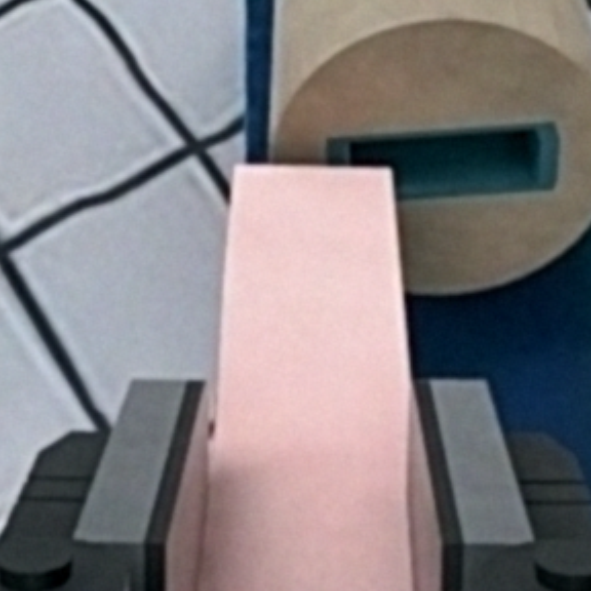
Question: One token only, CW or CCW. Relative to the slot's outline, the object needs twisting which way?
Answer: CCW

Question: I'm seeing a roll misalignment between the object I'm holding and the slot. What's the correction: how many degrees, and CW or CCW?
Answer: 6° CCW

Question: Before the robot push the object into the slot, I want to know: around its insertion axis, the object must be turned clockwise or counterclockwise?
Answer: Counterclockwise

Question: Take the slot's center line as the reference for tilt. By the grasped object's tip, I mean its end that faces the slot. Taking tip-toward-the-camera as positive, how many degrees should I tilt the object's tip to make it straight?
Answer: 3 degrees

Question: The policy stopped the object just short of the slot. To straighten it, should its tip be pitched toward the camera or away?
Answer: Its tip should be pitched toward the camera.

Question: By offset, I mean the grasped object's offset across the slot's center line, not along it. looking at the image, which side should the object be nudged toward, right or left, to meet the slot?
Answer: right

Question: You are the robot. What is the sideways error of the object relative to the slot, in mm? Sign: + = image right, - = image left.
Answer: -16.0 mm

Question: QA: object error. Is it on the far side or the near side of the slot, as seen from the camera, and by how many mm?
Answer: Near side, 1.3 mm
